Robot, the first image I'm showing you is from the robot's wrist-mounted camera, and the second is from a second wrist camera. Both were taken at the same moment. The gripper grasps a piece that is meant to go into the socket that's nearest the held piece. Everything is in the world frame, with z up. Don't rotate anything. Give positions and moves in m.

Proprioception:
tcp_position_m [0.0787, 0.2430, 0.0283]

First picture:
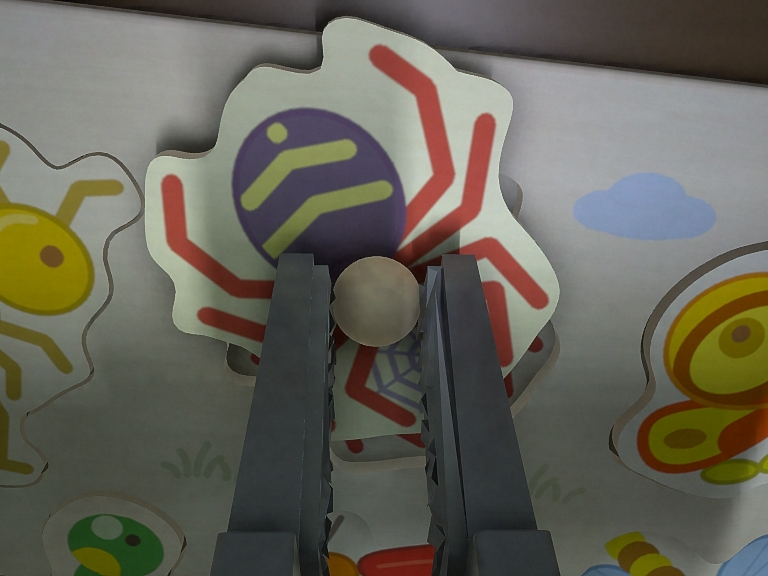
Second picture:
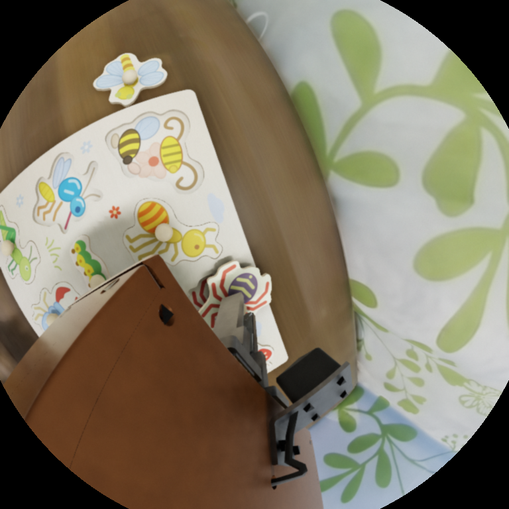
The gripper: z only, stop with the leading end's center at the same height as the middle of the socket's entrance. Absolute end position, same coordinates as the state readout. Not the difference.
[0.0787, 0.2430, 0.0179]
